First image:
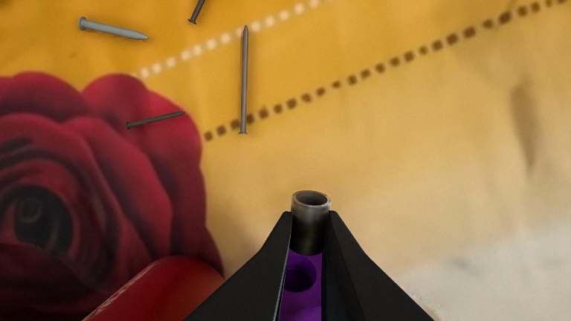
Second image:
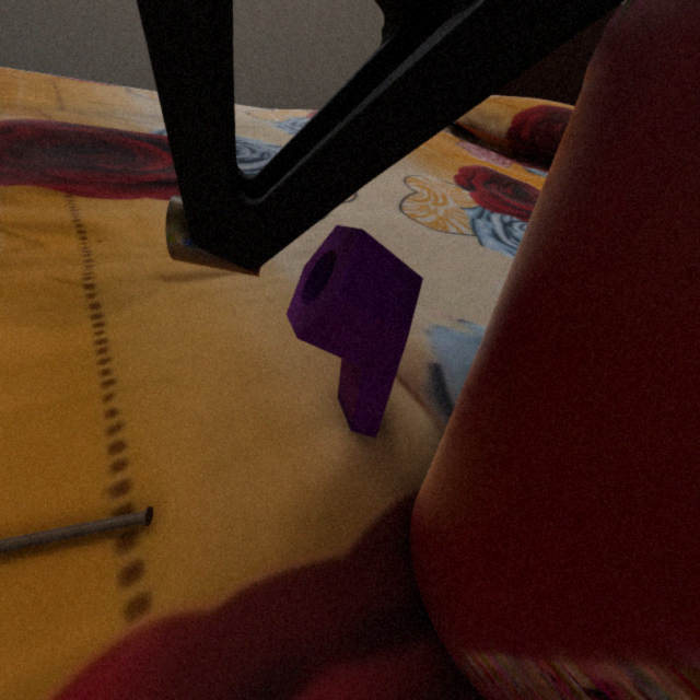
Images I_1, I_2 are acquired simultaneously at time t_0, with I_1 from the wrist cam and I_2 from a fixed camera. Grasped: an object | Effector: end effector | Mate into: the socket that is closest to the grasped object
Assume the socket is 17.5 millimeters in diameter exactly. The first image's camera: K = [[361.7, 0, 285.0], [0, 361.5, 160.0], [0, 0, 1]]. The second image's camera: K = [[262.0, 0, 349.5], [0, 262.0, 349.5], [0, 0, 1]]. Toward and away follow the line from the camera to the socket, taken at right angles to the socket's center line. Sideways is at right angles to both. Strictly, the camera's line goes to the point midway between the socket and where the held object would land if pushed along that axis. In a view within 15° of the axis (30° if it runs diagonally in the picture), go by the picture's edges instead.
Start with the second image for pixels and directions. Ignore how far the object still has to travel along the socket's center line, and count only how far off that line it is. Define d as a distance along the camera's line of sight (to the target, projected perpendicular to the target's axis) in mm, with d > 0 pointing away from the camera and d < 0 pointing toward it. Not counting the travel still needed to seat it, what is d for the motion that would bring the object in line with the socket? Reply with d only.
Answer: -3.4

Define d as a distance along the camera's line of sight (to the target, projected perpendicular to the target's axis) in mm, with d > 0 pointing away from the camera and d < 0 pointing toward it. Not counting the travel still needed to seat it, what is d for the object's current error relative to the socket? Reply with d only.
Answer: 3.4

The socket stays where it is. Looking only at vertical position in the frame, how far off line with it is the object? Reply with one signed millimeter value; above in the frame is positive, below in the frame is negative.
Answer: -1.1 mm

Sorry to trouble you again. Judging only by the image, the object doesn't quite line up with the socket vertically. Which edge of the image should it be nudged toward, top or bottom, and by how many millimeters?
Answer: Top, 1.1 mm

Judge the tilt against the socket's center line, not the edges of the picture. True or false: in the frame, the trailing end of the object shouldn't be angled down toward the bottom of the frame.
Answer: True

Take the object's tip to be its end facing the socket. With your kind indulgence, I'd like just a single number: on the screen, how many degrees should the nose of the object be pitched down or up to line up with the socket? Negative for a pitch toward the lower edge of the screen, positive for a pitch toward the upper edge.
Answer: -19°

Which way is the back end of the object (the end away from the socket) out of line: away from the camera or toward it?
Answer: Away from the camera

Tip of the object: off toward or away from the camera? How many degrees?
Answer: Toward, 7°

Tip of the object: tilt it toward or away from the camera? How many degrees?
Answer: Away, 7°
